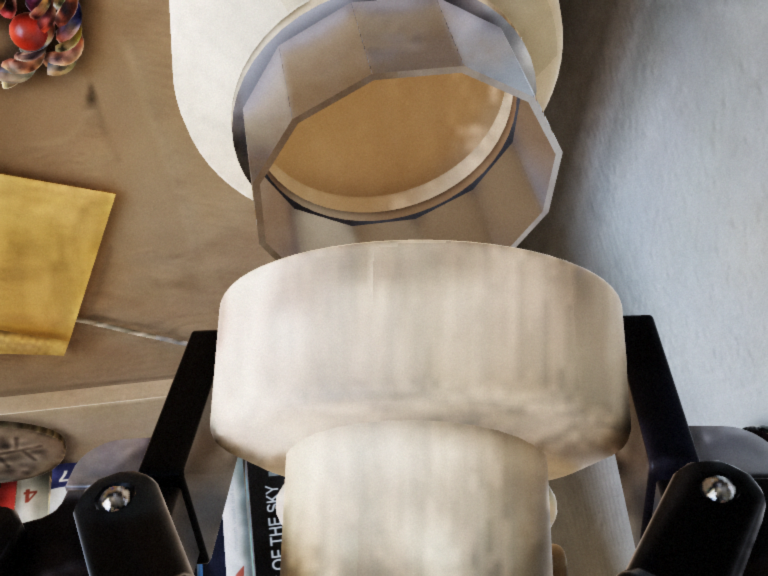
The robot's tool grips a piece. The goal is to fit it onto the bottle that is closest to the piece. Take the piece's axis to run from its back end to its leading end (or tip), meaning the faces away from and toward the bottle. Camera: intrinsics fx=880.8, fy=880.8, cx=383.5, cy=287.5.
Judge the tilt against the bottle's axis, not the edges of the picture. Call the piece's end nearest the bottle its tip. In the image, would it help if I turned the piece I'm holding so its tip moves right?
No
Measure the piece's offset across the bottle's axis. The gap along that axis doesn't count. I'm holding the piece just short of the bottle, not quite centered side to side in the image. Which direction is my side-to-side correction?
Rightward.
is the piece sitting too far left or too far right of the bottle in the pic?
too far left
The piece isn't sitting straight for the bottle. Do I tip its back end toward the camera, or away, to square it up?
Toward
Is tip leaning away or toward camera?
toward
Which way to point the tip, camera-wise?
Away from the camera.
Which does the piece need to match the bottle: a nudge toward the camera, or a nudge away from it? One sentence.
It needs a nudge away from the camera.
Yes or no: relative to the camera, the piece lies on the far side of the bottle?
No
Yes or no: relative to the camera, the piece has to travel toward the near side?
No
